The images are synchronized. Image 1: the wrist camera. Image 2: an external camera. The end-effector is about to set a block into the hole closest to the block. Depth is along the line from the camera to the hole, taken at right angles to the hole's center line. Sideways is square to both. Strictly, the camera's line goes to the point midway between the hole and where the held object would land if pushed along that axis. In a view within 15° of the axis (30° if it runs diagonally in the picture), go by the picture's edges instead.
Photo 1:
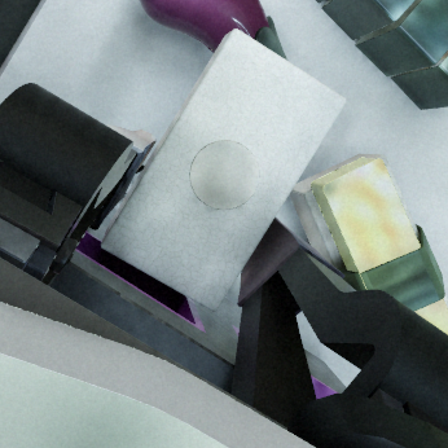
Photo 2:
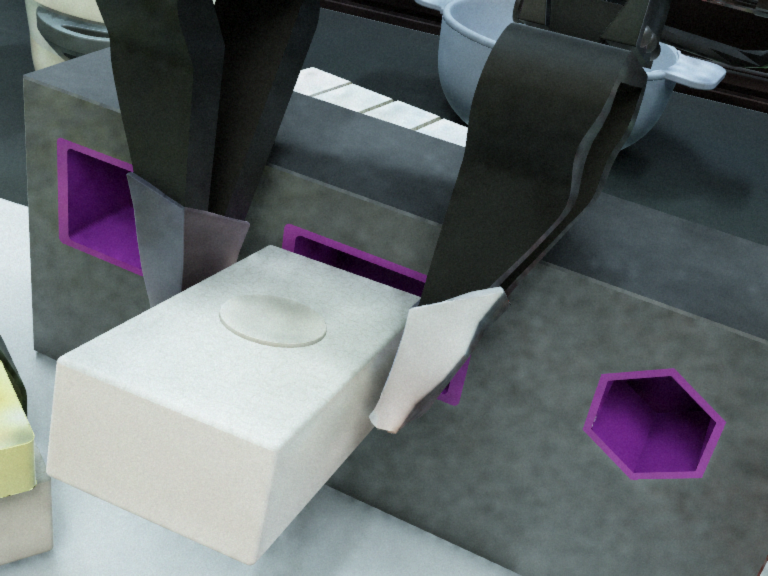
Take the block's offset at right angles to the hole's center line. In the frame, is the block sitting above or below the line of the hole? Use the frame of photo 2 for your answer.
Above

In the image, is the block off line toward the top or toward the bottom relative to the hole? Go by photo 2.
Toward the top

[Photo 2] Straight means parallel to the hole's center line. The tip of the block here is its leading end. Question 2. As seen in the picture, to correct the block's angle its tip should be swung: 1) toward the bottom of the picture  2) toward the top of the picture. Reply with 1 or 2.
2

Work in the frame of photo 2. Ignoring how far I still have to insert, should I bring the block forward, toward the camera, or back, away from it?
I should bring it forward.

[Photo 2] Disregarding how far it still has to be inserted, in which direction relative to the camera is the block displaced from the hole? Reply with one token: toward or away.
away

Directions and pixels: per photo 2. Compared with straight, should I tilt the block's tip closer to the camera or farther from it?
Closer to the camera.

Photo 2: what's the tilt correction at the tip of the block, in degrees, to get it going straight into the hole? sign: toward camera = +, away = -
+10°

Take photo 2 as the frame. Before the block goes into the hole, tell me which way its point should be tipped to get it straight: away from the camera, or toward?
Toward
